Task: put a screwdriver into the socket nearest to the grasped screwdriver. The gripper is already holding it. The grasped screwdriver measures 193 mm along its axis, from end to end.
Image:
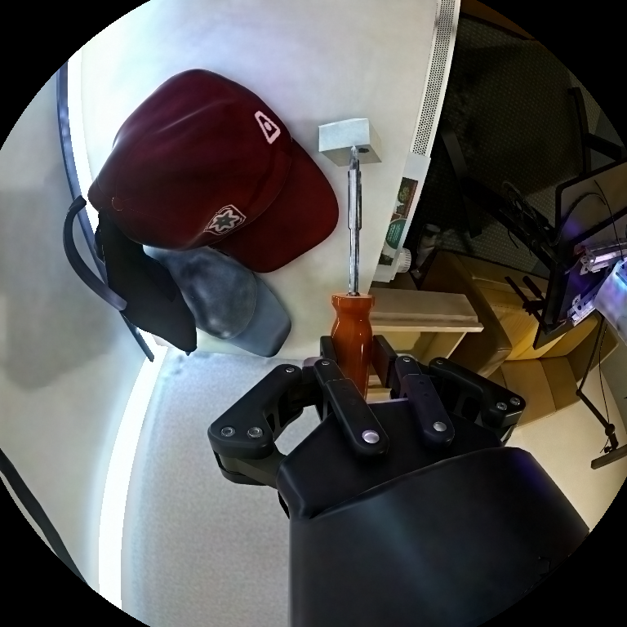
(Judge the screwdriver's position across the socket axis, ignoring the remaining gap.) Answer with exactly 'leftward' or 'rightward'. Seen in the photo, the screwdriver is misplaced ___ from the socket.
leftward

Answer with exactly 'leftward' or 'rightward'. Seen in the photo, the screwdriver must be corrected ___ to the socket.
rightward

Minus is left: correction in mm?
6.7 mm

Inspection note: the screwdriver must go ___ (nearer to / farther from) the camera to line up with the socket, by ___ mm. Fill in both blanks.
Farther from, 20.7 mm
